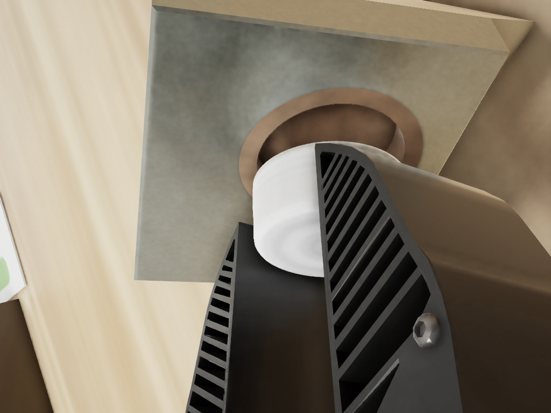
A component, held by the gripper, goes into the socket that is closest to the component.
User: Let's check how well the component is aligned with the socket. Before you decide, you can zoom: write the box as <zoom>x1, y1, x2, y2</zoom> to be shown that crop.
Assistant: <zoom>120, 0, 450, 330</zoom>
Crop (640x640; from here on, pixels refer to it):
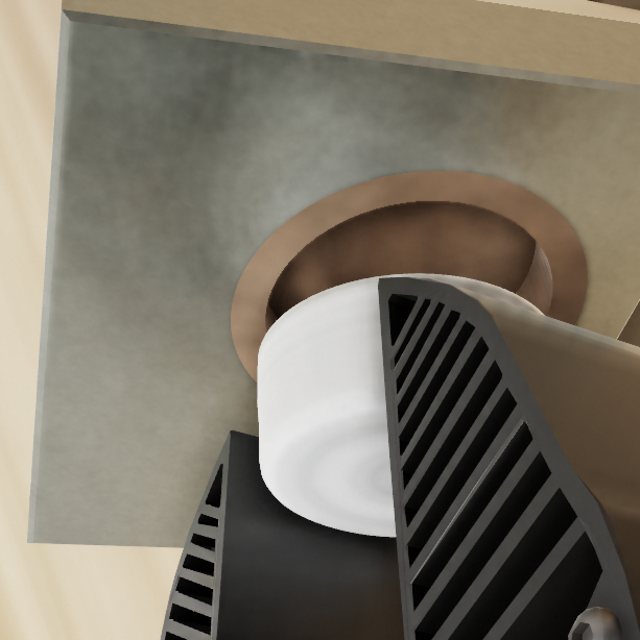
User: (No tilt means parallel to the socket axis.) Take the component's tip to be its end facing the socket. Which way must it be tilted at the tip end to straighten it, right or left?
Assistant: left
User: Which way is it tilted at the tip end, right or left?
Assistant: right
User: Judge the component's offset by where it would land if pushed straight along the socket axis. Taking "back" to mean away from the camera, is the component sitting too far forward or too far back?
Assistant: too far forward
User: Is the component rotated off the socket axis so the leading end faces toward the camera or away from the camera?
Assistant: toward
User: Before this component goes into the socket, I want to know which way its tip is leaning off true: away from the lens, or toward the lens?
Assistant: Toward the lens
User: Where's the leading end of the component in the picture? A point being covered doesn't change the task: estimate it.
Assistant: (407, 363)
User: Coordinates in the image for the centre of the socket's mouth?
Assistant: (409, 313)
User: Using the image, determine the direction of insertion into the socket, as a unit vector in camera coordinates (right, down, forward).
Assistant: [-0.10, -0.76, 0.64]
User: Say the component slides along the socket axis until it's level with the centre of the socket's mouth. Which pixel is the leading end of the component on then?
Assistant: (394, 300)
